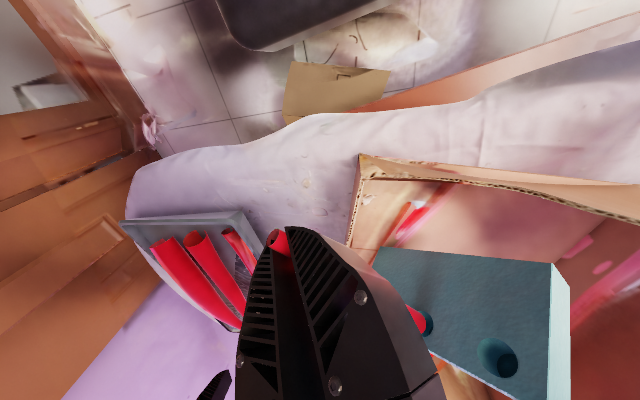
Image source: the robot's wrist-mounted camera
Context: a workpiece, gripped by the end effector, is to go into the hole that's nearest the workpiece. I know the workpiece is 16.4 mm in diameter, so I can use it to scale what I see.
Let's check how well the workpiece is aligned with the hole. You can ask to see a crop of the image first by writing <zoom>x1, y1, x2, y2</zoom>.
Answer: <zoom>370, 290, 470, 390</zoom>
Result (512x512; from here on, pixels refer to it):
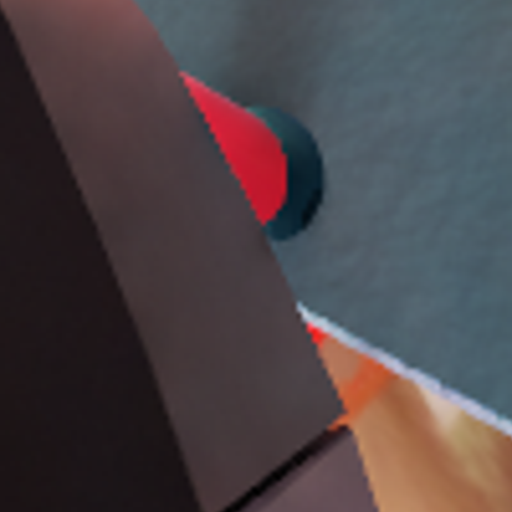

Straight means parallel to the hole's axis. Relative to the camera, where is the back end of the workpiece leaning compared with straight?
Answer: Toward the camera

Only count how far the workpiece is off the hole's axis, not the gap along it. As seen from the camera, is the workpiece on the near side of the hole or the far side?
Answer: far
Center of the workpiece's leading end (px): [230, 167]
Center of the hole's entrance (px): [262, 171]
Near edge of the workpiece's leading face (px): [282, 204]
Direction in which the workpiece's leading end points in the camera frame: [0.69, 0.57, 0.45]
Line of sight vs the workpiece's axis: 27 degrees
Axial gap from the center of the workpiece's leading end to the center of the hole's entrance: 3.9 mm
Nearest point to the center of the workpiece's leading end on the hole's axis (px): [247, 160]
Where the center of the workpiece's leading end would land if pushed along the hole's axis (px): [245, 177]
